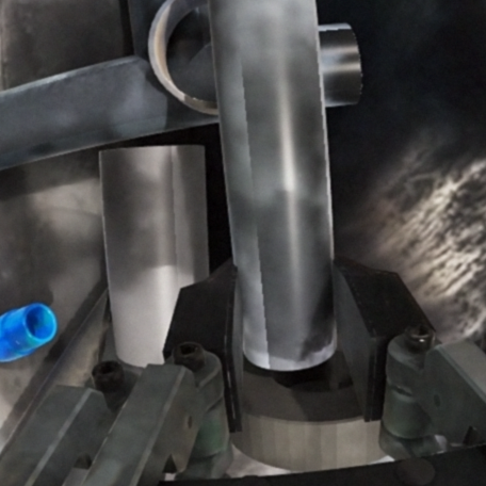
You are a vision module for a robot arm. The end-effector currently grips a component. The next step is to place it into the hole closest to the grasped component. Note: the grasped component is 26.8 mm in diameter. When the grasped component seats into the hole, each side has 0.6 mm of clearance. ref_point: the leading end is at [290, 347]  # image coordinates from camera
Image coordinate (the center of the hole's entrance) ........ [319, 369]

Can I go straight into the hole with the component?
No. Swing the component's back end 5.0 degrees away from the viewer, pivoting on its leading end. Shift the component 8.1 mm to the right and 2.2 mm toward the viewer. Then slide it straight in.
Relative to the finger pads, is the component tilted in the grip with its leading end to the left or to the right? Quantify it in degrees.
1.2 degrees right
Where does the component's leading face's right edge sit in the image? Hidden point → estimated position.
[336, 344]
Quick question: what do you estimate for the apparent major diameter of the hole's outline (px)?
96
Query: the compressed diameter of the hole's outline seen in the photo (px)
42
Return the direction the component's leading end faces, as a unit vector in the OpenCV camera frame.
[0.09, 0.94, 0.32]
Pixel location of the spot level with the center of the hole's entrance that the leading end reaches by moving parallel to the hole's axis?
[291, 367]
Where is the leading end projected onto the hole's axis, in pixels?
[318, 348]
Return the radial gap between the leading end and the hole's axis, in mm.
8.4
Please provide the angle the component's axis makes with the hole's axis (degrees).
5.0
